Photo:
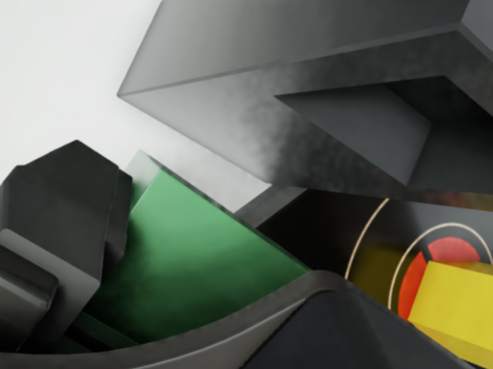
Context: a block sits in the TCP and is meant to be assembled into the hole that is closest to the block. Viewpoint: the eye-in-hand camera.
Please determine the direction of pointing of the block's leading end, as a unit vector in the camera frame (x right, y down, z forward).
[0.57, -0.82, -0.05]
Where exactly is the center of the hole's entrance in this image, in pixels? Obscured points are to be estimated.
[420, 145]
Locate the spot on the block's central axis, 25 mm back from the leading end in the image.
[154, 326]
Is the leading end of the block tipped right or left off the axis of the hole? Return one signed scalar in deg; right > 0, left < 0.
12
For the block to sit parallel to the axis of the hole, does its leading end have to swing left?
Yes
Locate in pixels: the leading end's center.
[233, 215]
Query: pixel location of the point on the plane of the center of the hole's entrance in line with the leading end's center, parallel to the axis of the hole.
[286, 95]
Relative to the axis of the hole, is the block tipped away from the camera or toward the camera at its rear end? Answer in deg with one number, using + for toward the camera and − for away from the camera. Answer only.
-6
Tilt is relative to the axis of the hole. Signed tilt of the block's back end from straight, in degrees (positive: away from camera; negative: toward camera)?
+6°
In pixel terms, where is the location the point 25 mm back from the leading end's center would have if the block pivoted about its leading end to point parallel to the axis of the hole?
[175, 342]
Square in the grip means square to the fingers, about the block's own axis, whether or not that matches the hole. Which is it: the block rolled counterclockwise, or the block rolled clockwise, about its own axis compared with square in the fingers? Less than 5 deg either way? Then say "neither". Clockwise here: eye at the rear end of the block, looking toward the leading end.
neither
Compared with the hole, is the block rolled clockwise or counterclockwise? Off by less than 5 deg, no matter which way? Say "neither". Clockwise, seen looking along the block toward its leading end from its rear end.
Counterclockwise
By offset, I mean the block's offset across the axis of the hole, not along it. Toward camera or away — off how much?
1 mm away from the camera.
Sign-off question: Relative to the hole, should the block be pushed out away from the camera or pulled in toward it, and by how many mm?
In toward the camera, 1 mm
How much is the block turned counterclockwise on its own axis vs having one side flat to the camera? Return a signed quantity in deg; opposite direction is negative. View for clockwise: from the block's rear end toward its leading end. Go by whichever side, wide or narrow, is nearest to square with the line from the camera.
-18
